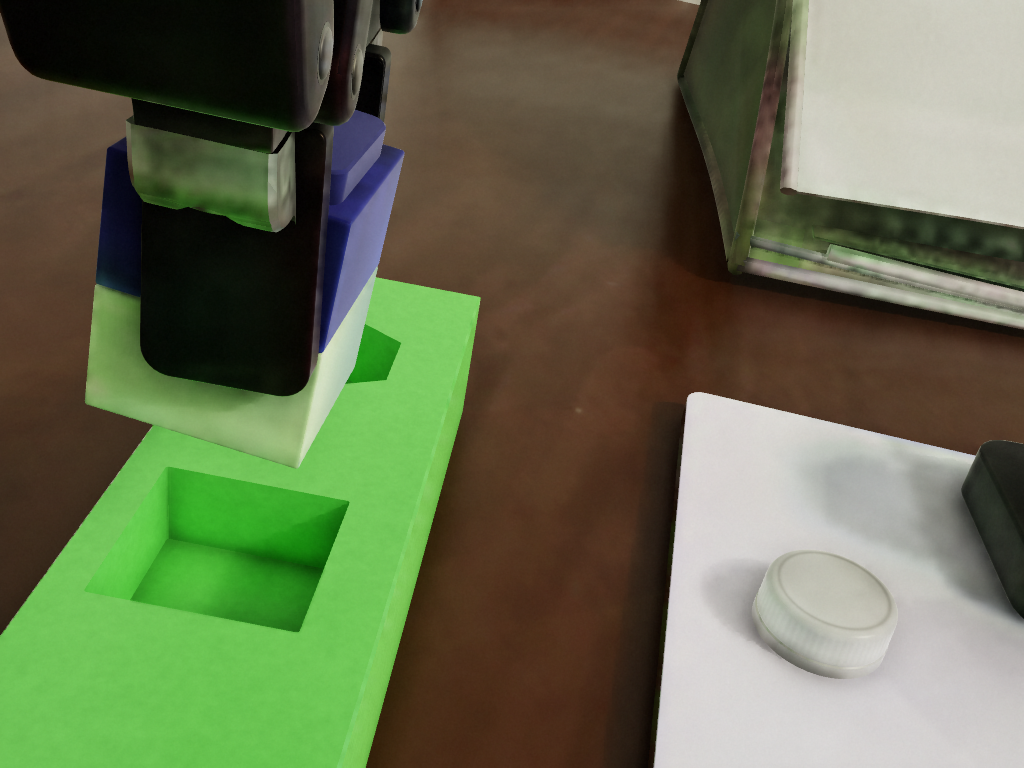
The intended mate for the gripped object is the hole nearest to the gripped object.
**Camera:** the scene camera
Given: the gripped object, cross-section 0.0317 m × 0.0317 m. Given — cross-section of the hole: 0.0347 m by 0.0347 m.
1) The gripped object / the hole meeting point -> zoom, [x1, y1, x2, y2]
[0, 178, 590, 768]
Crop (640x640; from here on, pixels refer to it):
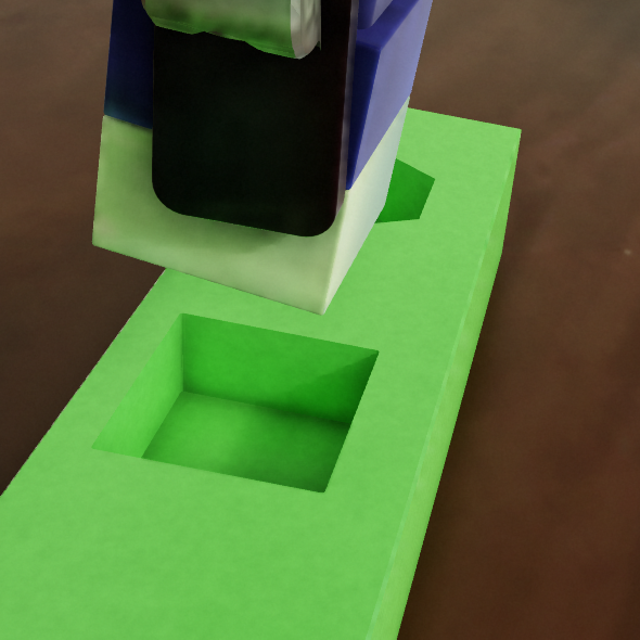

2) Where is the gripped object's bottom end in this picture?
(250, 224)

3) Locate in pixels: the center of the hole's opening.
(246, 395)

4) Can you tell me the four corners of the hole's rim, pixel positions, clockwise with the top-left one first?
(180, 312), (379, 350), (324, 493), (90, 448)

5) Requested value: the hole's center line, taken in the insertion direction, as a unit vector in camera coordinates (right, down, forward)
[-0.16, 0.84, 0.51]

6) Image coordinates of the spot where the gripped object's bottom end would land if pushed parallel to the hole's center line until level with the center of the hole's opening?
(245, 398)

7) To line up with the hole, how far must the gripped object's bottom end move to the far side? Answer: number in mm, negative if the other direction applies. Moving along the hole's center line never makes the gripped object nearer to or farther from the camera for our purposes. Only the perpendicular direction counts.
0.7

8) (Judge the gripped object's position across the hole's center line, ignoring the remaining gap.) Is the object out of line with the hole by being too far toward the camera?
Yes

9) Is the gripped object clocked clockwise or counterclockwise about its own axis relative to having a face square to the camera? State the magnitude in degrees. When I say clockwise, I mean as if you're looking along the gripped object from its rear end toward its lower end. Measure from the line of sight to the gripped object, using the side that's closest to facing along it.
15.4° clockwise

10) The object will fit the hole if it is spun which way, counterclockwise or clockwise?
counterclockwise
